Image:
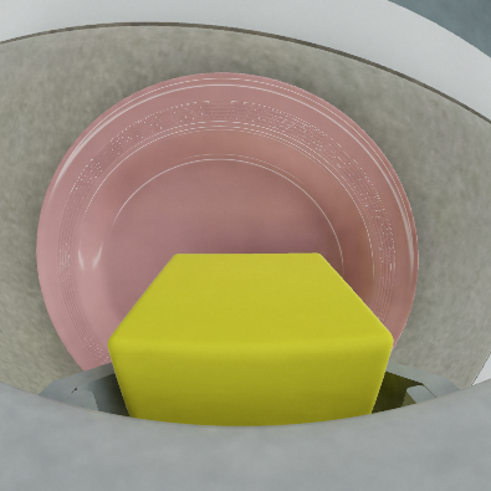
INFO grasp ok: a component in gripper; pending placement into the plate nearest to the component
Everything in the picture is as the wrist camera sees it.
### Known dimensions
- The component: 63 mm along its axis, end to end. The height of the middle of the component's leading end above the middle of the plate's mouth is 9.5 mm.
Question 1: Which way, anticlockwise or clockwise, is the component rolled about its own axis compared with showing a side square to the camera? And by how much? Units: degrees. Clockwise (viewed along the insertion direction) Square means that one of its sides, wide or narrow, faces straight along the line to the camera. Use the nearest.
1 degree clockwise

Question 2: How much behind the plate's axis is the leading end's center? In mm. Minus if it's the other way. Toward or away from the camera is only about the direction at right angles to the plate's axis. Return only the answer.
2

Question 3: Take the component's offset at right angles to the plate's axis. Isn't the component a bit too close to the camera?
No

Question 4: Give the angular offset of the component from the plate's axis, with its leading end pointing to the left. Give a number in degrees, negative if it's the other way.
1
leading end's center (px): (247, 320)
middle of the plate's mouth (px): (215, 302)
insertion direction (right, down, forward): [-0.01, -0.24, 0.97]
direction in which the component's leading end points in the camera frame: [-0.03, -0.22, 0.97]
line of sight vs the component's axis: 30 degrees
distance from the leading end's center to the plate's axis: 15 mm
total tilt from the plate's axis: 1 degree
